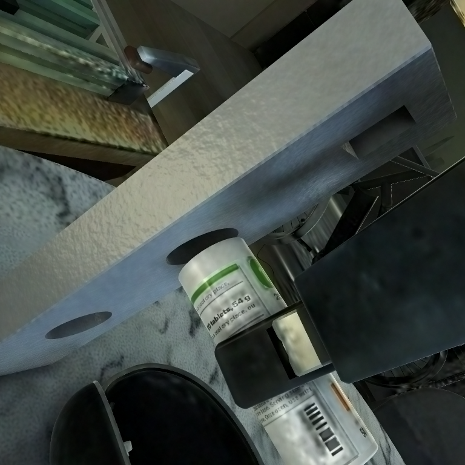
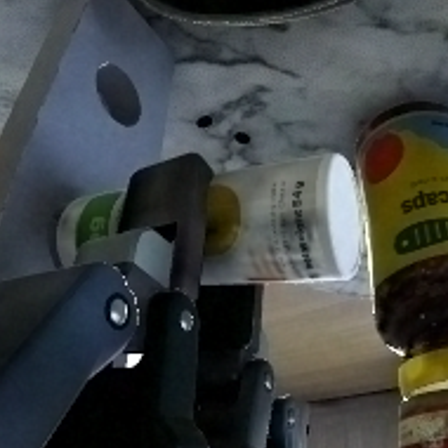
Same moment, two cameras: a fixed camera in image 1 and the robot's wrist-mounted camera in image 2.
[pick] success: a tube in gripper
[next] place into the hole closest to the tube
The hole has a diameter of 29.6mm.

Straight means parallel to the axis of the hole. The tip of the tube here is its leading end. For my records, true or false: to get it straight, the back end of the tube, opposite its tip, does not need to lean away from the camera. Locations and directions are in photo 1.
False
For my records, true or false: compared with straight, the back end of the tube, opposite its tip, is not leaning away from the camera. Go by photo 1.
True
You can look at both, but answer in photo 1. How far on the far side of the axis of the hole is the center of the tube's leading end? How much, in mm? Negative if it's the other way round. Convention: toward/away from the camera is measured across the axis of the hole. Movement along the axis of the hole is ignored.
+1
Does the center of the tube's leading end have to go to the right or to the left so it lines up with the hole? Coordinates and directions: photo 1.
Left
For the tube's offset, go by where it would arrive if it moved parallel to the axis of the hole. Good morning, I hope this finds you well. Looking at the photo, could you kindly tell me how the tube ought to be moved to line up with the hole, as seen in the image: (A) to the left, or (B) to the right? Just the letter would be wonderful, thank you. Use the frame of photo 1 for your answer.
A
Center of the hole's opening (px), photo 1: x=202, y=247
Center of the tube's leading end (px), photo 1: x=211, y=260
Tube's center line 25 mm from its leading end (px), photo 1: x=246, y=316
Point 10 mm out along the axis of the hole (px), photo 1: x=212, y=271
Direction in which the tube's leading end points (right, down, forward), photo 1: [-0.51, -0.79, 0.35]
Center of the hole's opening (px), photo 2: x=81, y=244
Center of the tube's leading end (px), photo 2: x=90, y=240
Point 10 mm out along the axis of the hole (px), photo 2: x=103, y=238
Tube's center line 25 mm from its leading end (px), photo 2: x=150, y=235
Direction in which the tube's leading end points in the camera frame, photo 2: [-0.74, 0.08, 0.67]
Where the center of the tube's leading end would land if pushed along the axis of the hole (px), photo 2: x=77, y=244
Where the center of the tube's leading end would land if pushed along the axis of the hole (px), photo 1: x=205, y=246
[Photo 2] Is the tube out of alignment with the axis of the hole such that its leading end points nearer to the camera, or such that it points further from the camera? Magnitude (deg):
6° further
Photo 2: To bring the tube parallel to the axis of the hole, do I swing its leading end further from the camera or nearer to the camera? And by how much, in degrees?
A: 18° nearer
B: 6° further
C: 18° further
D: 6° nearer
D
